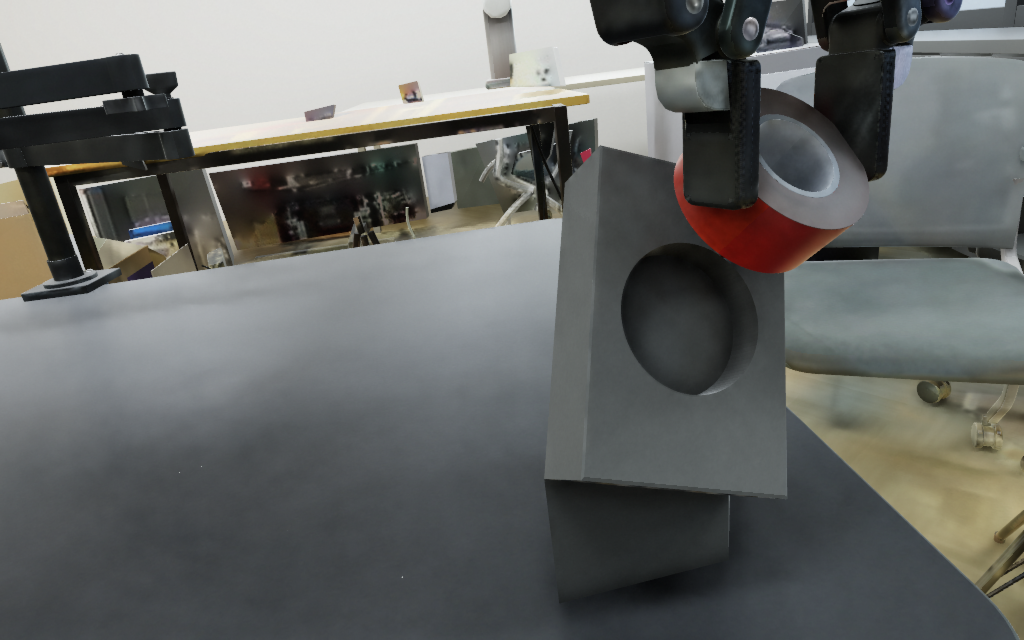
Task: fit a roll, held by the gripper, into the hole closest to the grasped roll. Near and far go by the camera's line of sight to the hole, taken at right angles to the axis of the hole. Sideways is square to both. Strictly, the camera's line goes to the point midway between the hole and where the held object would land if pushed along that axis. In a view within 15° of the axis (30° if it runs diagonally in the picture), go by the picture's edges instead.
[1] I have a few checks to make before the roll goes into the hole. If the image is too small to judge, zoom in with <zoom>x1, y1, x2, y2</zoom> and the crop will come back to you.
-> <zoom>460, 10, 1010, 560</zoom>
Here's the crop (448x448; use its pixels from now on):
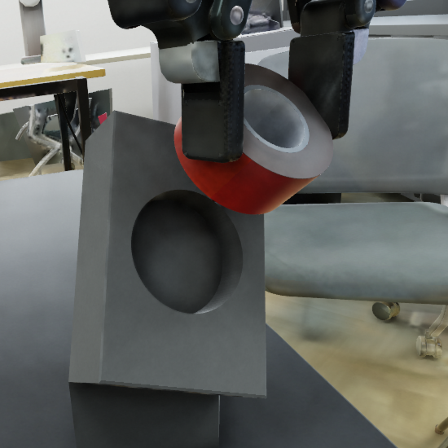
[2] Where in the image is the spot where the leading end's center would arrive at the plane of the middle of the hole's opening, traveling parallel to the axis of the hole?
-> (196, 178)
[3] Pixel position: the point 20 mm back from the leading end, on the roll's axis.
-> (265, 125)
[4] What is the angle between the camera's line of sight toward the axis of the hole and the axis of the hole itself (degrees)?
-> 34°
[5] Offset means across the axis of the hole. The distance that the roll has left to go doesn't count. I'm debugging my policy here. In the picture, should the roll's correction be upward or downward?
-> Downward
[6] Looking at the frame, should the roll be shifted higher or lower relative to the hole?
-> Lower
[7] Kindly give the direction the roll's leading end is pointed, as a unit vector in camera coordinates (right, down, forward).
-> [-0.32, 0.45, 0.84]
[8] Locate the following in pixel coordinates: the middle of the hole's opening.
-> (188, 250)
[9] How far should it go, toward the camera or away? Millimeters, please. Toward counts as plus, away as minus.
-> +20.2 mm
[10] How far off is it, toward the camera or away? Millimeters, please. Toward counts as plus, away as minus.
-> -20.2 mm
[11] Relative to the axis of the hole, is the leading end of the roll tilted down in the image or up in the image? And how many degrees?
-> down, 12°
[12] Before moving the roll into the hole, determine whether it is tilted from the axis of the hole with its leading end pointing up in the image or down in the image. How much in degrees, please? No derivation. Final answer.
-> down, 12°
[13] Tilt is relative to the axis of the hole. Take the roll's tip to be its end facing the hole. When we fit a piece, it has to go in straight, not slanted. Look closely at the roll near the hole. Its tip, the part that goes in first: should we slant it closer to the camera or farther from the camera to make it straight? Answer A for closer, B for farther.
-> B
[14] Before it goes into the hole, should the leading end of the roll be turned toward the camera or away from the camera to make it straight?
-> away
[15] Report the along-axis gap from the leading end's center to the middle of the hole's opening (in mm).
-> 24.5 mm
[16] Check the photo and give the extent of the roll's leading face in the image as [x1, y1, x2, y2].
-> [173, 106, 287, 214]
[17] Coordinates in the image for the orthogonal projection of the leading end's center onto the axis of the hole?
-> (224, 236)
